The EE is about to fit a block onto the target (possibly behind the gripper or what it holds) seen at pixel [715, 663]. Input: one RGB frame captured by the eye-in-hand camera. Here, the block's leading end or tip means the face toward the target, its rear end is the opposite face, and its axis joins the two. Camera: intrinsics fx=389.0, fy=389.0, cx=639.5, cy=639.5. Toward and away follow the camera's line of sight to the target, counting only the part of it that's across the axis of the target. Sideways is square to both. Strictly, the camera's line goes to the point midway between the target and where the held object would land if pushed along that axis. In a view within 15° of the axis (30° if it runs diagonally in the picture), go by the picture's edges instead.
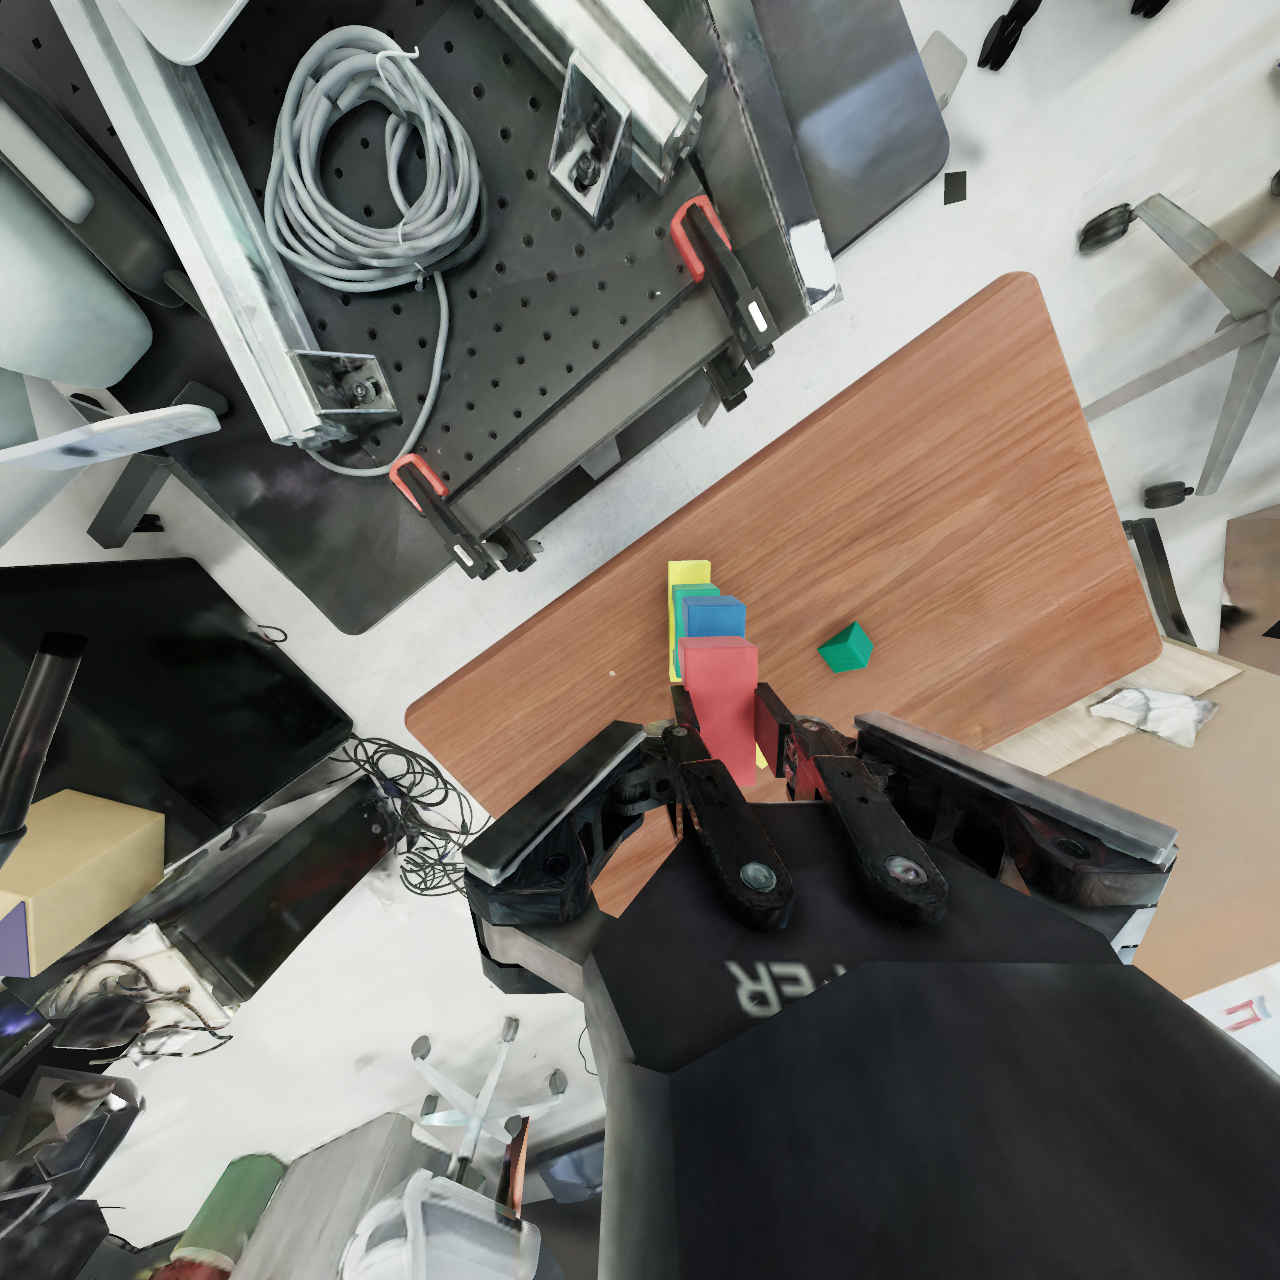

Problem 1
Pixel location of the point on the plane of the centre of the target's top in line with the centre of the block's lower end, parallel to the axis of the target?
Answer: (704, 686)

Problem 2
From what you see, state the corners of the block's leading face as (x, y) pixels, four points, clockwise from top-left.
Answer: (677, 637), (740, 635), (739, 755), (679, 756)

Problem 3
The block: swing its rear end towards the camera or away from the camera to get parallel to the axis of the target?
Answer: Away

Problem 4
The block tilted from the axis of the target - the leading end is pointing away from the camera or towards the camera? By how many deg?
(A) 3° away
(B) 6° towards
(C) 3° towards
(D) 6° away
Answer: D

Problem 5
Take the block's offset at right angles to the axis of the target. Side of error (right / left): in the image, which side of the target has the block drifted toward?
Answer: Left

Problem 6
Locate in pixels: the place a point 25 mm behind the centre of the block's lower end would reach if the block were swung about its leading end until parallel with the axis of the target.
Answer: (719, 722)

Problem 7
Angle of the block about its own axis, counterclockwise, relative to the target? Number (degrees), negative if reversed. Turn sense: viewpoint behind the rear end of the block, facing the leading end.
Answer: 0

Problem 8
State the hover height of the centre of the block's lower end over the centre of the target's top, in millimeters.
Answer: 14.3 mm

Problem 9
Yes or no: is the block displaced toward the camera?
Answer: No

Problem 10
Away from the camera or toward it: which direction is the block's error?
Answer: Away from the camera.

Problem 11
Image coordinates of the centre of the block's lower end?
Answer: (709, 697)

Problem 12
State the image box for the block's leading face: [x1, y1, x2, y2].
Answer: [677, 635, 740, 756]

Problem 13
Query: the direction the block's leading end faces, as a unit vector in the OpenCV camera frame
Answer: [0.01, -0.16, 0.99]
